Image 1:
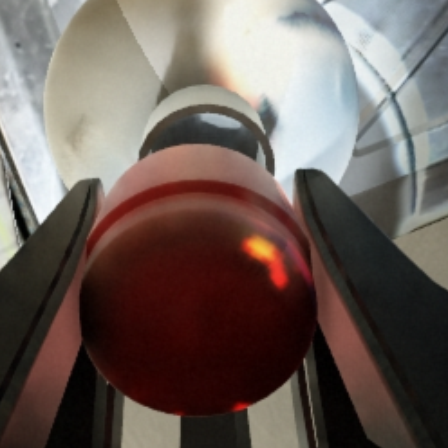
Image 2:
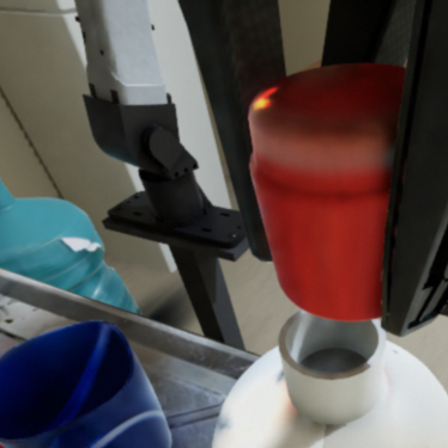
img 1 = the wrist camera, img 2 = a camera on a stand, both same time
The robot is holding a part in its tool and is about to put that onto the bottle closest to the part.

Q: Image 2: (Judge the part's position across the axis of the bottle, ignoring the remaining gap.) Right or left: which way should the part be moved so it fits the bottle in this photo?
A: left

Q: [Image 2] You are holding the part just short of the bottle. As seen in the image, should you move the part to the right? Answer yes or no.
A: No

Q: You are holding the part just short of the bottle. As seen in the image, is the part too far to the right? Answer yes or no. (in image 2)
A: Yes

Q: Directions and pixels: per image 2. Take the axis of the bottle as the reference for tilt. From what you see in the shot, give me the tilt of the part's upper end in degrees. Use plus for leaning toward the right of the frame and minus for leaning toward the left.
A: -2.9°

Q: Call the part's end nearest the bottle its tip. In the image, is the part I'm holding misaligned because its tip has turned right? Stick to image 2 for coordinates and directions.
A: Yes

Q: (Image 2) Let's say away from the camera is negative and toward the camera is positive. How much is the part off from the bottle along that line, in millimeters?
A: -2.6 mm

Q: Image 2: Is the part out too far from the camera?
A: Yes

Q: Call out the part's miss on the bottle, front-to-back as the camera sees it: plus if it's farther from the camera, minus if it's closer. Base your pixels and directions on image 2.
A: +2.6 mm

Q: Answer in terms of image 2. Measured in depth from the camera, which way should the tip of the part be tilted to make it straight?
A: Toward the camera

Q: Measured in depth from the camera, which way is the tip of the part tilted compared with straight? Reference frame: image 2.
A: Away from the camera

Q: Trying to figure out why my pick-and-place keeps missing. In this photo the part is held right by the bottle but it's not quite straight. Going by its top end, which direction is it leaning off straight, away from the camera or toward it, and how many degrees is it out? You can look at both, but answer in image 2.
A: Toward the camera, 3.1°
